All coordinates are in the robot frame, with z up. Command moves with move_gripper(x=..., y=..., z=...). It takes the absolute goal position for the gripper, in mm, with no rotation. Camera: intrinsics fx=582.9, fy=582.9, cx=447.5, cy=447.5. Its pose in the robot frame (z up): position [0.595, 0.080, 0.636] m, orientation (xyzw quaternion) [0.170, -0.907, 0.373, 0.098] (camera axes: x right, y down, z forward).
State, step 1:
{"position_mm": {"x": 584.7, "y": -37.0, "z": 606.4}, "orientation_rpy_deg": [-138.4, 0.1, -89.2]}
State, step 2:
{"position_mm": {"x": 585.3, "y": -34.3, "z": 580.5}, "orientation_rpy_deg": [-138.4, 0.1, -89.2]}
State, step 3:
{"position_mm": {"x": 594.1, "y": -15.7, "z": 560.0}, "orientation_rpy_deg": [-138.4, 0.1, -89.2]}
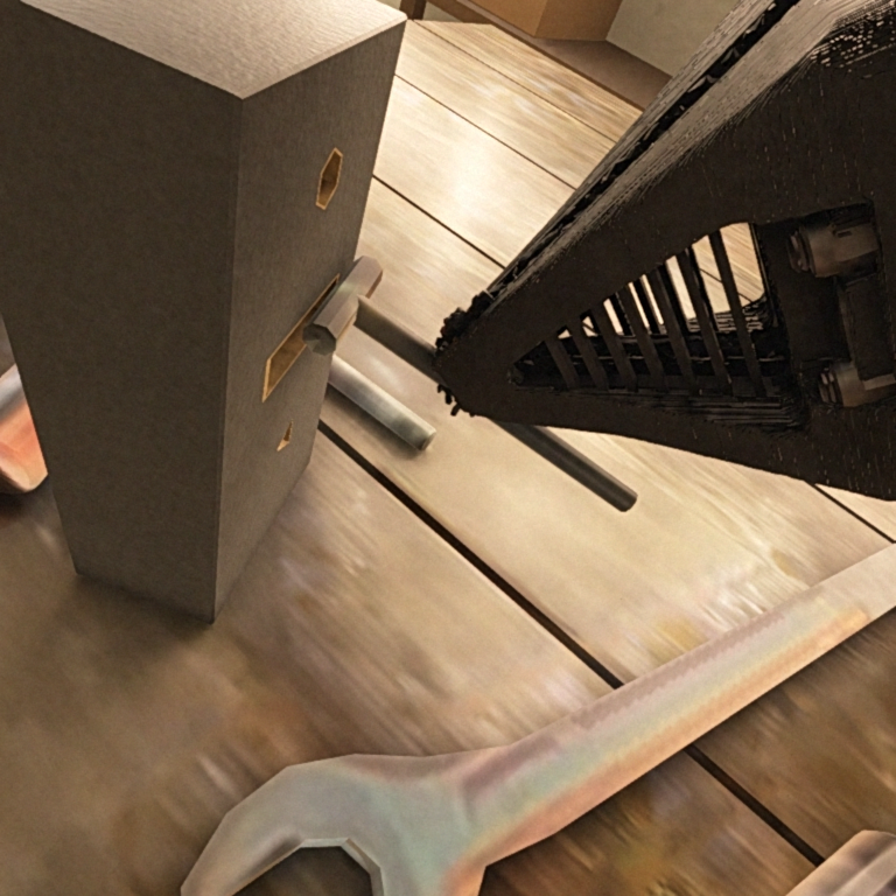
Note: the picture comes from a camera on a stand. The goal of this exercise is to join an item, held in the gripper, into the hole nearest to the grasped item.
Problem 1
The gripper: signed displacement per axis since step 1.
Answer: {"x": 9.4, "y": 21.3, "z": -46.4}
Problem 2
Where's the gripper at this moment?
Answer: {"x": 594.1, "y": -15.7, "z": 560.0}
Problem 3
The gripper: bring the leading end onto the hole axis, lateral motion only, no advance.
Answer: move_gripper(x=594.1, y=-8.1, z=554.0)
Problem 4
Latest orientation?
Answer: [-138.4, 0.1, -89.2]
